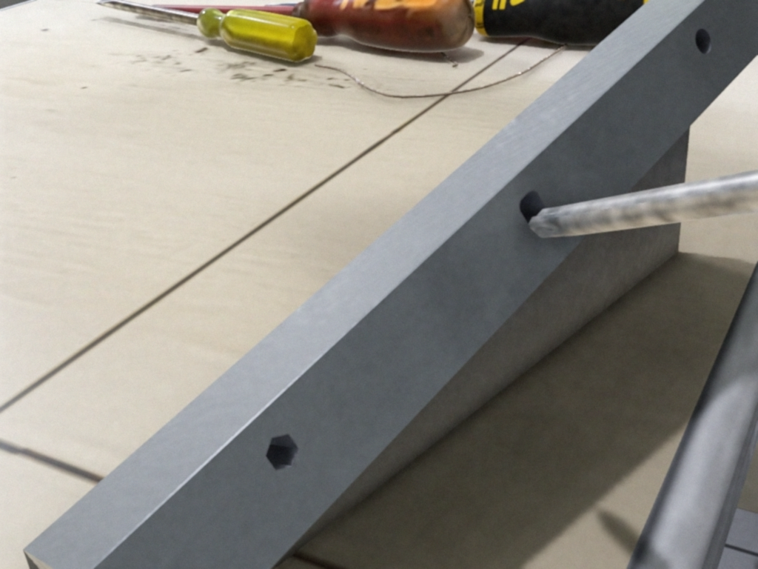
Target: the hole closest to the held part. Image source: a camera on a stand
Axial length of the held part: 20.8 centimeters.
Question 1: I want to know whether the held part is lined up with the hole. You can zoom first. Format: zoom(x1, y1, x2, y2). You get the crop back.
zoom(480, 130, 660, 310)
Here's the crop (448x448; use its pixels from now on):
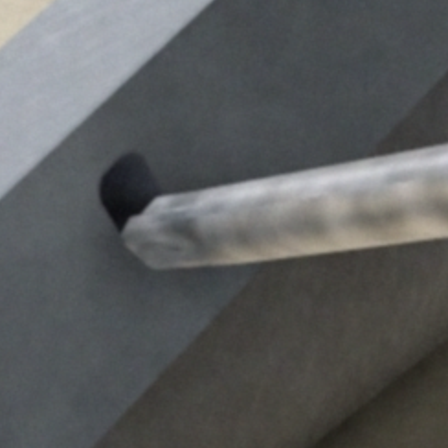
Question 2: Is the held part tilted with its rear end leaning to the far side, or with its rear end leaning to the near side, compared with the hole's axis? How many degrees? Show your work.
If it were straight, the held part would be seen about 44° from end-on
It's seen about 29° from end-on
Its rear end leans 44 - 29 = 15° to the near side, so its leading end points to the far side
So: 15 degrees to the near side
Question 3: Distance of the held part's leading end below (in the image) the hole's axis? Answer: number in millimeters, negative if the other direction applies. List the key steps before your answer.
Leading end at (128, 237), hole at (131, 194)
Gap along the axis ≈ 2.7 mm
Pushed straight in, it lands at (103, 241)
Its miss has a component of 41.2 px toward the bottom of the picture
Scale that way ≈ 12.64 px/mm
Offset = 41.2 / 12.64 = 3.3 mm
So: 3.3
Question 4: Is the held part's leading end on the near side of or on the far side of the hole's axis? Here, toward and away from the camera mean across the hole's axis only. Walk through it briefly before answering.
Leading end at (128, 237), hole at (131, 194)
Gap along the axis ≈ 2.7 mm
Pushed straight in, it lands at (103, 241)
Its miss has a component of 35.2 px to the near side
Scale that way ≈ 9.13 px/mm
Offset = 35.2 / 9.13 = 3.9 mm
So: Near side
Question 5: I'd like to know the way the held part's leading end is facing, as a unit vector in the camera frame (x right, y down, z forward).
[-0.34, 0.02, 0.94]
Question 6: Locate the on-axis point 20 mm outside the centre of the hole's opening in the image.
(323, 157)
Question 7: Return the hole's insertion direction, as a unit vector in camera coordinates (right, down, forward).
[-0.57, 0.07, 0.82]
